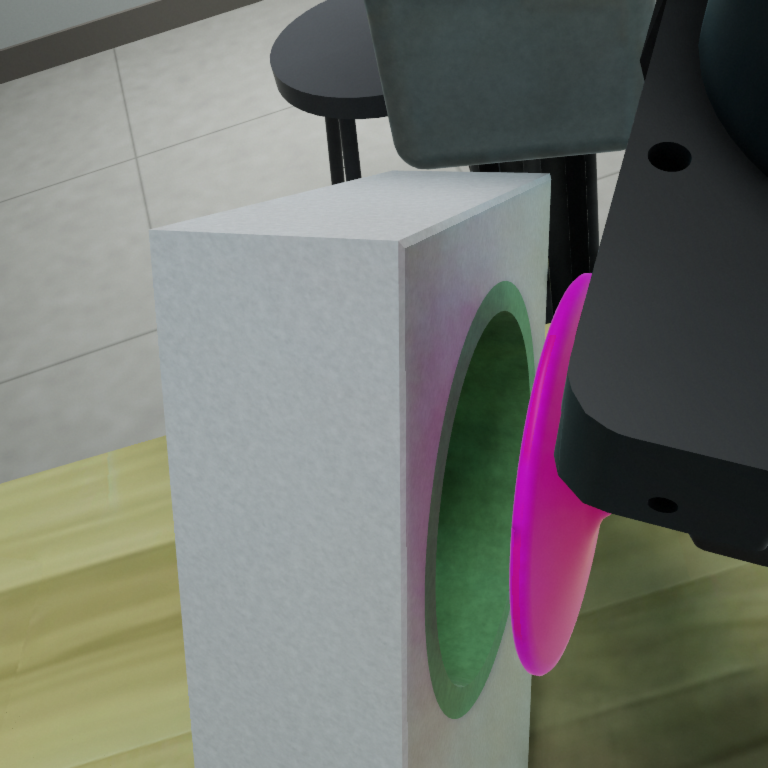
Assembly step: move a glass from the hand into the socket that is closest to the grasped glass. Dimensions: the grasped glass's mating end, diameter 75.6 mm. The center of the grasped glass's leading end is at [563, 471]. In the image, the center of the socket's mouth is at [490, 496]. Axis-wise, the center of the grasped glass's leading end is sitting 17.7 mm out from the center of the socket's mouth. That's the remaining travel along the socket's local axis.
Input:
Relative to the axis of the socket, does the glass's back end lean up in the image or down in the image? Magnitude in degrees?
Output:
1° down
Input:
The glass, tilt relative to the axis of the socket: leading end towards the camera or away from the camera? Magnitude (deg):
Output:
3° away
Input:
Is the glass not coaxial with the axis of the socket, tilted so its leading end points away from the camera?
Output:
yes
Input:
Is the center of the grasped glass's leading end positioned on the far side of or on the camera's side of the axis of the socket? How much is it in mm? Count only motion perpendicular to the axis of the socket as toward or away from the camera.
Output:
19 mm to the camera's side
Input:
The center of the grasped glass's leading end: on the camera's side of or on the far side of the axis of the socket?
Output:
camera's side
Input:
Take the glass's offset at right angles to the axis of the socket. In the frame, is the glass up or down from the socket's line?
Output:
It's up from the line in the frame.
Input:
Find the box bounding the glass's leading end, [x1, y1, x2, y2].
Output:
[507, 272, 603, 673]
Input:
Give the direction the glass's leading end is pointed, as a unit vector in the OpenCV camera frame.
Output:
[-0.92, -0.11, 0.38]
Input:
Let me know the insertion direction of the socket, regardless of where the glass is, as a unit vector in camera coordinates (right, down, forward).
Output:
[-0.94, -0.09, 0.33]
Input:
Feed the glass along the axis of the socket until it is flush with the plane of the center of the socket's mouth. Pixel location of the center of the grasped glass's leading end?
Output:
[473, 460]
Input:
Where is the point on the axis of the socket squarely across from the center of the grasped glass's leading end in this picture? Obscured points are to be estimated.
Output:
[573, 507]
